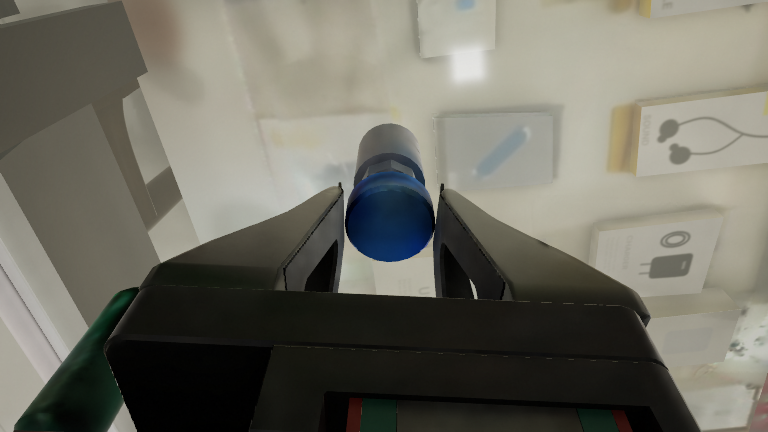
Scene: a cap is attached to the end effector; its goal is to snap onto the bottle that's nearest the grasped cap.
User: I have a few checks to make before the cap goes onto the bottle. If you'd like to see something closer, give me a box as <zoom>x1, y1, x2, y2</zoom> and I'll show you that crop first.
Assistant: <zoom>290, 120, 460, 290</zoom>
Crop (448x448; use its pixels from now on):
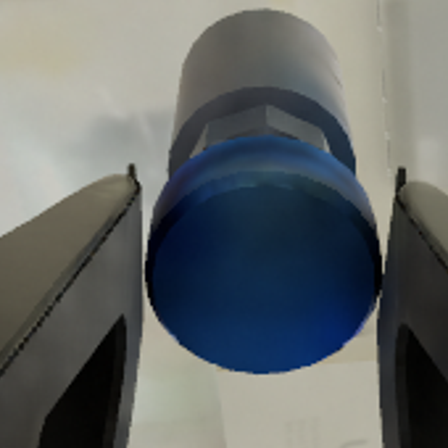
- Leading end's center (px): (262, 238)
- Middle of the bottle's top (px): (262, 200)
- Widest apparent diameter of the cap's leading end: 228 px
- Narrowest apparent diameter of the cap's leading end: 196 px
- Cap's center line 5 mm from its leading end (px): (263, 260)
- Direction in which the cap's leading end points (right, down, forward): [0.00, -0.51, 0.86]
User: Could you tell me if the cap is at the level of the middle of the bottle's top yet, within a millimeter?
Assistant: No
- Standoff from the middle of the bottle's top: 17.5 mm
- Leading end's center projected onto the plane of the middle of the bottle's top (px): (262, 171)
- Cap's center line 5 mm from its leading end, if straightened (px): (262, 259)
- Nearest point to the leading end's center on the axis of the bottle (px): (262, 268)
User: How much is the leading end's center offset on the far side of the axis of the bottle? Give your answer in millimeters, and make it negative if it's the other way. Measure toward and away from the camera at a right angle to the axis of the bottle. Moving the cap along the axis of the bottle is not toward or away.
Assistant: -4.0
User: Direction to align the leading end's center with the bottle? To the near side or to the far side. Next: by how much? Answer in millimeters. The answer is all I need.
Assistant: 4.0 mm to the far side
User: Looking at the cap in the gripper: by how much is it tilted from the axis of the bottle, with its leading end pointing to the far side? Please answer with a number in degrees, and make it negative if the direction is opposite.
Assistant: -1
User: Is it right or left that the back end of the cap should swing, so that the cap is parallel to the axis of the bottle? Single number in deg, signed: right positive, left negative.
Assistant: 0
